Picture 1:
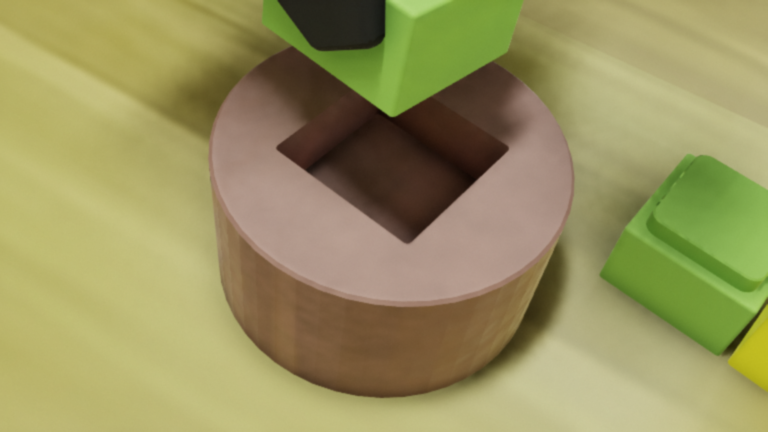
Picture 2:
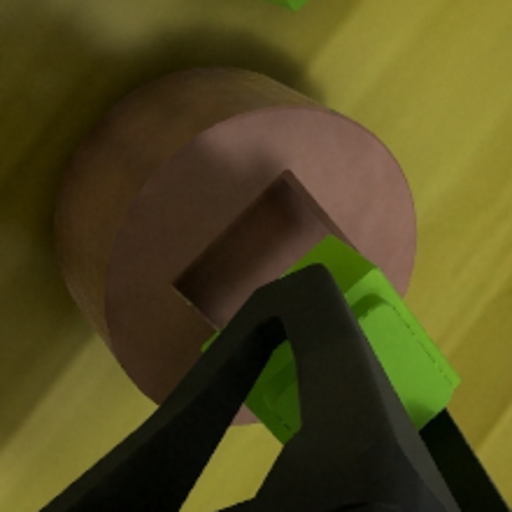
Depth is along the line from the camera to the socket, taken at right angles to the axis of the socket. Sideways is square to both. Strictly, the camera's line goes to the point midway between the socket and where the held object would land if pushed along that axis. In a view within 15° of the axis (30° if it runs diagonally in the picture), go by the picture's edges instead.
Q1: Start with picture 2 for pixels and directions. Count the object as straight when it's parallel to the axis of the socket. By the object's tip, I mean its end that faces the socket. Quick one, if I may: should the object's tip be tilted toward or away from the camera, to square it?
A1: Toward

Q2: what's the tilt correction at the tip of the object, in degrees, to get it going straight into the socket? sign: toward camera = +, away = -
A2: +6.9°

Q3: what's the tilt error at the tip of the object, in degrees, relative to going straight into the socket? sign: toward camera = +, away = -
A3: -6.9°

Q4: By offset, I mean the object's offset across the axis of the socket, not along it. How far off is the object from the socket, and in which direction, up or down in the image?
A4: 5.5 mm down

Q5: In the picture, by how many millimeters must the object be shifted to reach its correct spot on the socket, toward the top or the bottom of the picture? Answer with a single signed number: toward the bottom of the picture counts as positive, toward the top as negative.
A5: -5.5 mm

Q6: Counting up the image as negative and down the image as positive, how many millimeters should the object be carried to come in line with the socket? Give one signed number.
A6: -5.5 mm

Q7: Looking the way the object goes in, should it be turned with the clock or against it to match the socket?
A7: Against it

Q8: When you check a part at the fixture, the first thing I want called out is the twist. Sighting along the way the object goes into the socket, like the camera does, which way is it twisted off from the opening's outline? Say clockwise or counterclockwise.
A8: clockwise
